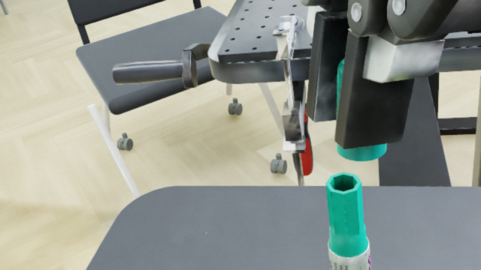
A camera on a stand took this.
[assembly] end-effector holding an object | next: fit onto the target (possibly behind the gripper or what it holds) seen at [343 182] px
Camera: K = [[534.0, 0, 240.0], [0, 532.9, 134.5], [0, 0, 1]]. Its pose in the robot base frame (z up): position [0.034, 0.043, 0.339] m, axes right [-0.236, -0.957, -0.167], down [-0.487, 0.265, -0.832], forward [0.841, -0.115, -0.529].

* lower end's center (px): (360, 148)
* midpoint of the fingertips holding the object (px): (349, 126)
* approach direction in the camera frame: [0.17, 0.83, 0.53]
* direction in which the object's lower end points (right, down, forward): [0.11, 0.86, 0.49]
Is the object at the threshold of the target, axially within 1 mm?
no
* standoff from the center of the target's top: 17.1 mm
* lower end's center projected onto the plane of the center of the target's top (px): (362, 186)
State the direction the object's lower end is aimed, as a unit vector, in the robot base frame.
[-0.03, 0.07, -1.00]
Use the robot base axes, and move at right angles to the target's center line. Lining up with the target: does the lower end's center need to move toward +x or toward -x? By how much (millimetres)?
+x, 5.2 mm
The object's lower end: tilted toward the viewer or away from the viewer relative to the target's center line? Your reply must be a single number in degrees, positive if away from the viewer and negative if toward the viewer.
-3.1
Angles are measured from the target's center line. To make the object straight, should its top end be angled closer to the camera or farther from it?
It should be angled closer to the camera.
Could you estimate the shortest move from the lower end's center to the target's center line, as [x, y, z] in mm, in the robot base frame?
[5.2, 5.4, 0.0]
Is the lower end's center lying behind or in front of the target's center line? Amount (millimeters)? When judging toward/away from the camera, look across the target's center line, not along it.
in front, 2.9 mm
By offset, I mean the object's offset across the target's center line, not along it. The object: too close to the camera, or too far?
Too close
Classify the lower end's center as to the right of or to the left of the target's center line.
right
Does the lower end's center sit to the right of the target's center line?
yes
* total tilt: 4.2 deg
